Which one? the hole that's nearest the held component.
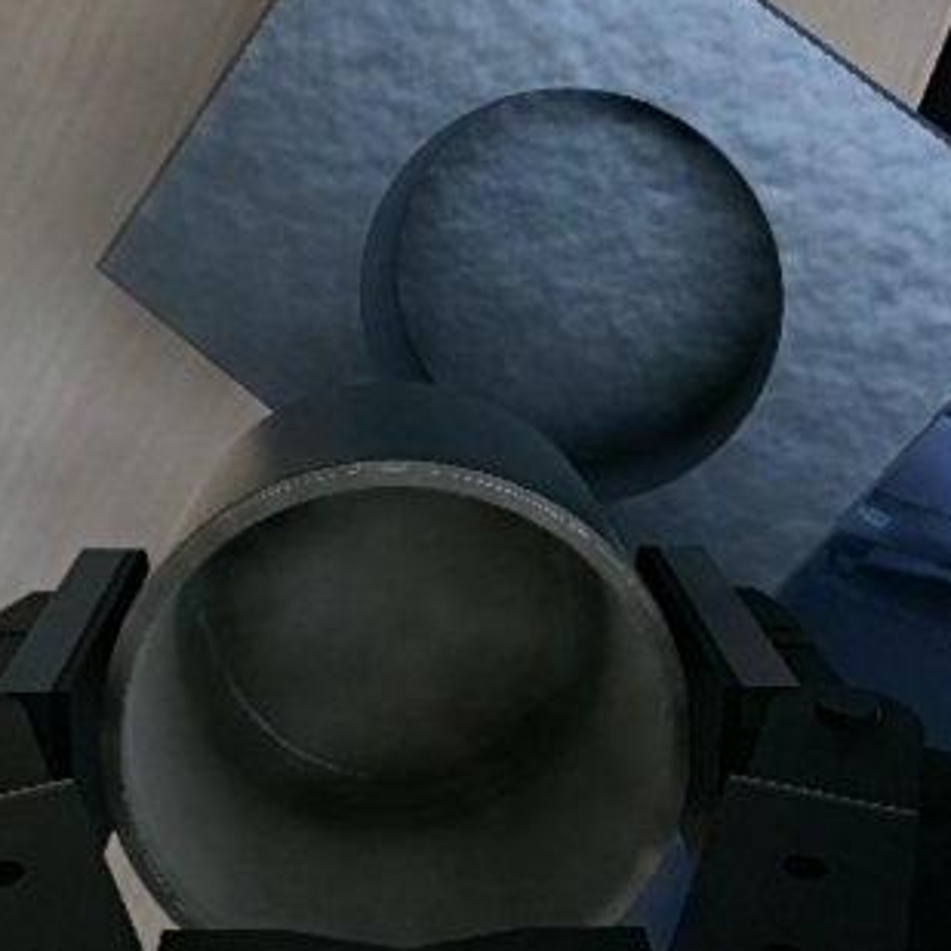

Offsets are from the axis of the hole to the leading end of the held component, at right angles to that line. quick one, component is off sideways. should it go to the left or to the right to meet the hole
to the right

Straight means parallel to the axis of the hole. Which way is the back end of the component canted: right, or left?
It's canted right.

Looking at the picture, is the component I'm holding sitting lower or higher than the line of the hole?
lower

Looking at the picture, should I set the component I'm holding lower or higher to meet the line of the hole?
higher

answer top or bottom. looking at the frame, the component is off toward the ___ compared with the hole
bottom
